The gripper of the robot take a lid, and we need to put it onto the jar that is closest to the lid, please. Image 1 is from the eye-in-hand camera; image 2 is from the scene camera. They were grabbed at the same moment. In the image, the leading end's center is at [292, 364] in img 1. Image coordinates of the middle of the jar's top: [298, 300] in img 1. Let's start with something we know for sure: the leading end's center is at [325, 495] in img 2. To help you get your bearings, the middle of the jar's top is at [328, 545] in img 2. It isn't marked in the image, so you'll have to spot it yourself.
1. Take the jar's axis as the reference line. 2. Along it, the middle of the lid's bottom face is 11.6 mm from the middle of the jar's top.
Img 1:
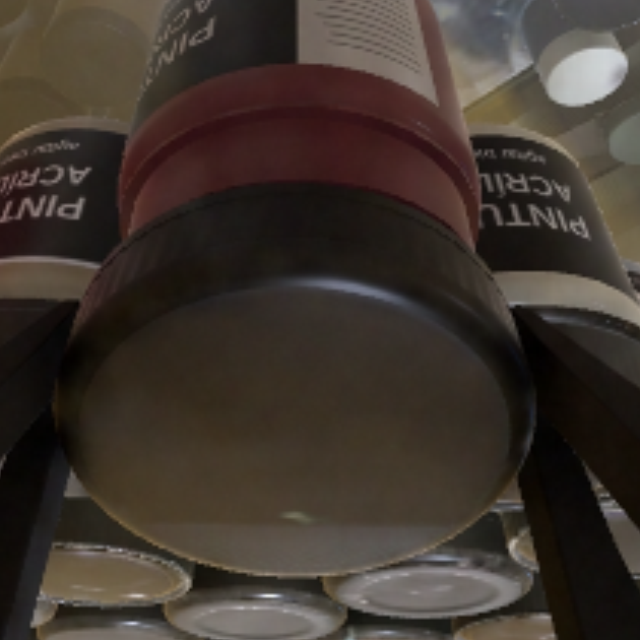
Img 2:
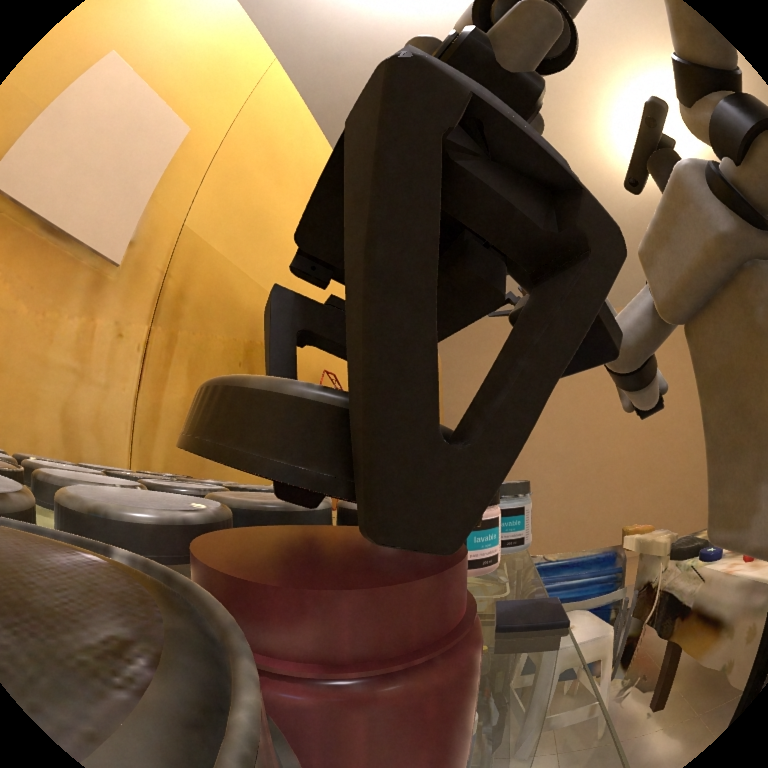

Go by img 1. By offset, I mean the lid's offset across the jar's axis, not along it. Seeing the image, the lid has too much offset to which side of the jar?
The left
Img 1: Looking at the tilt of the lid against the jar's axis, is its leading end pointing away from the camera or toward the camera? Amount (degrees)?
14° away
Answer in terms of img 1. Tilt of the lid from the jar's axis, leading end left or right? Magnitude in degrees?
0°
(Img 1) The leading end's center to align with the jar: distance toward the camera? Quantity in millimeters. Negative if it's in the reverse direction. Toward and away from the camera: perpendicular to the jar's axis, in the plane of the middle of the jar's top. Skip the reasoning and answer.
0.3
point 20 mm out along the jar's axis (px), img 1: [298, 416]
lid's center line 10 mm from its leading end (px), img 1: [292, 417]
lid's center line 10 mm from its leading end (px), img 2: [336, 454]
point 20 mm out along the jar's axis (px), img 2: [328, 458]
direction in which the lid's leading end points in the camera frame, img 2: [-0.22, 0.91, -0.36]
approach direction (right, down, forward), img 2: [0.00, 0.96, -0.26]
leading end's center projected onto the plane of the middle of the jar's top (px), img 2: [325, 544]
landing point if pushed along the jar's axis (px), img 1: [292, 302]
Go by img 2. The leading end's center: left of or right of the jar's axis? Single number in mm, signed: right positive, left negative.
-0.6
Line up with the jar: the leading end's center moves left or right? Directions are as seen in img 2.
right
